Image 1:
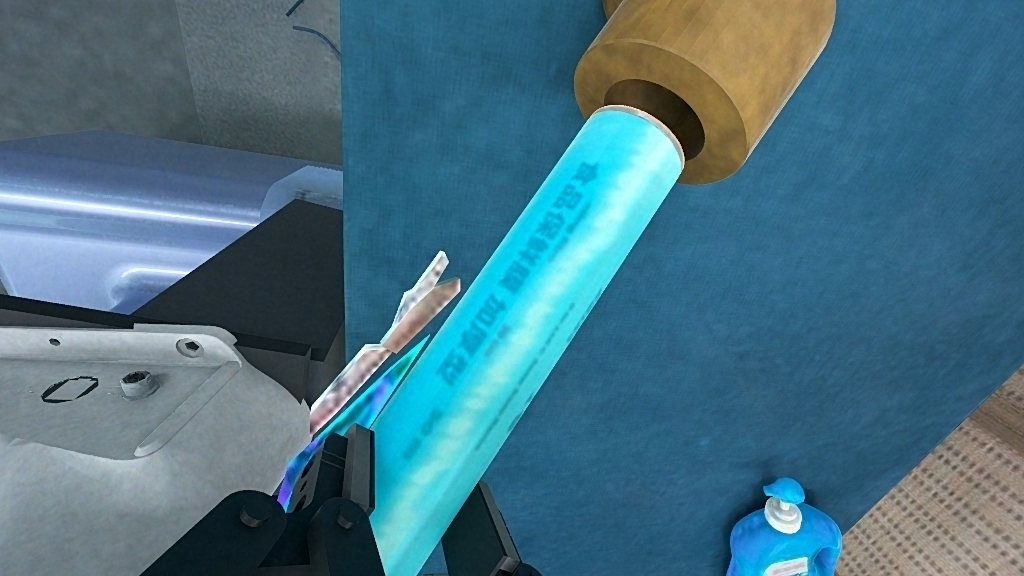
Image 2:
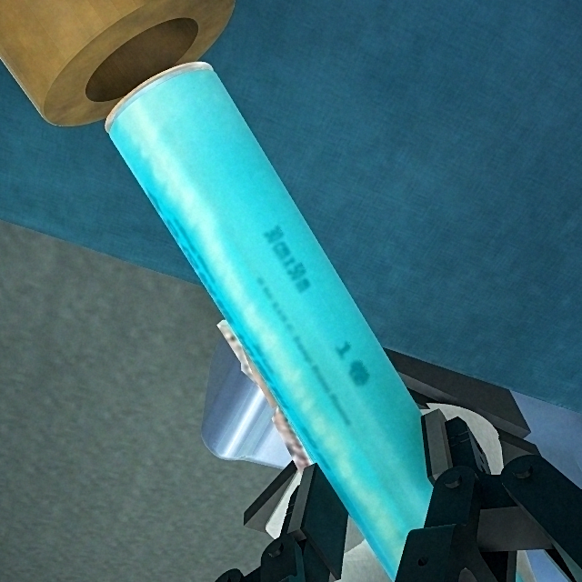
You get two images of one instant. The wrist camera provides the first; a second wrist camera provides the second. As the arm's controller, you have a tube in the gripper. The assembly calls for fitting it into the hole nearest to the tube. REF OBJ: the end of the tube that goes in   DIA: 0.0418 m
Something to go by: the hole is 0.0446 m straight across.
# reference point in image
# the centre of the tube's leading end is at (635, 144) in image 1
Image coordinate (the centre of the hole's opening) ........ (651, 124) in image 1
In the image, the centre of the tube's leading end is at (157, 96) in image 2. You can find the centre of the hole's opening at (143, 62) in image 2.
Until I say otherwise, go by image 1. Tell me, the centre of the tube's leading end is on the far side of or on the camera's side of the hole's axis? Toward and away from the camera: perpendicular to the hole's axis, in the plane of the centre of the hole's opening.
camera's side

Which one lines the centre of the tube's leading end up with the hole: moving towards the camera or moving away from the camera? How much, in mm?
3.0 mm away

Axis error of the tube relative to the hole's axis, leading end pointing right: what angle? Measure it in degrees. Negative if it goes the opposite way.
-1

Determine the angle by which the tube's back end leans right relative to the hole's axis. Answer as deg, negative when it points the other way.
1

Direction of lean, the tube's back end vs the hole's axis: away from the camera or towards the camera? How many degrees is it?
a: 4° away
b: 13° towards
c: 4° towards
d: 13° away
c

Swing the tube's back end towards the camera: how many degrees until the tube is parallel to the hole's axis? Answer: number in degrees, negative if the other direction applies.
-4
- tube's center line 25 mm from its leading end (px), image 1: (601, 194)
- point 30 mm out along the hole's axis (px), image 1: (608, 184)
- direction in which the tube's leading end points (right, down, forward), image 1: [0.57, -0.82, 0.11]
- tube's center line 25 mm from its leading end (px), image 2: (197, 161)
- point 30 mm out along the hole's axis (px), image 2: (195, 139)
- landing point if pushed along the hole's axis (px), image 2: (136, 64)
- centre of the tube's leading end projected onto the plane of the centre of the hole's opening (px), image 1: (652, 120)

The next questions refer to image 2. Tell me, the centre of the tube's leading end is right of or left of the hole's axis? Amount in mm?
2.4 mm left

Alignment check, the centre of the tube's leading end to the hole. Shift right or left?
right
